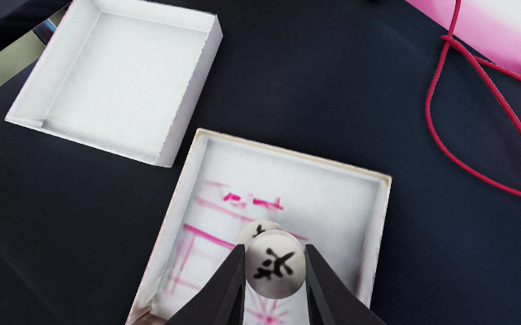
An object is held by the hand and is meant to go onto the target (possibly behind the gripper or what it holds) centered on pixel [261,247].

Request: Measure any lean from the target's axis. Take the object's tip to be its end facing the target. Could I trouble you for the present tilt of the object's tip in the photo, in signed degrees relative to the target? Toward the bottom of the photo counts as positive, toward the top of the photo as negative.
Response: -10°

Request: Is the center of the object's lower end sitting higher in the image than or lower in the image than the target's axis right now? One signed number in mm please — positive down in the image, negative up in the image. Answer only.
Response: 4

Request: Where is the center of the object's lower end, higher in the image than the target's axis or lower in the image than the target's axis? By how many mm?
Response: lower, 4 mm

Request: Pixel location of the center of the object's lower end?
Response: (275,259)

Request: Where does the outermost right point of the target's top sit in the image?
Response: (289,248)

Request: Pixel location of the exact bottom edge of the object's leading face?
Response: (275,289)

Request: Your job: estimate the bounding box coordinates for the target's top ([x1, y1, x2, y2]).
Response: [234, 219, 289, 277]

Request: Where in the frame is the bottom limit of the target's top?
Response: (261,277)

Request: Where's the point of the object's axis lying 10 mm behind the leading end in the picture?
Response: (275,266)

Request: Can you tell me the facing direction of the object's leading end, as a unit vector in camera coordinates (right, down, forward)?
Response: [0.06, 0.08, 0.99]

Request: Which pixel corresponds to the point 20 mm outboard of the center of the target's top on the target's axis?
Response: (257,251)

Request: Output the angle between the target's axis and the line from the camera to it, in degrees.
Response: 7°

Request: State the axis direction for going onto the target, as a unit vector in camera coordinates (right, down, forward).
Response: [0.09, 0.25, 0.96]

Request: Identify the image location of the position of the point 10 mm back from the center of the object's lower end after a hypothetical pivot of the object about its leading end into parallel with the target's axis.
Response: (274,261)

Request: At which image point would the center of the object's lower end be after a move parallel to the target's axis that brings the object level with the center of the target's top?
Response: (275,257)

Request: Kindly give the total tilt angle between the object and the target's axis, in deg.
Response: 10°
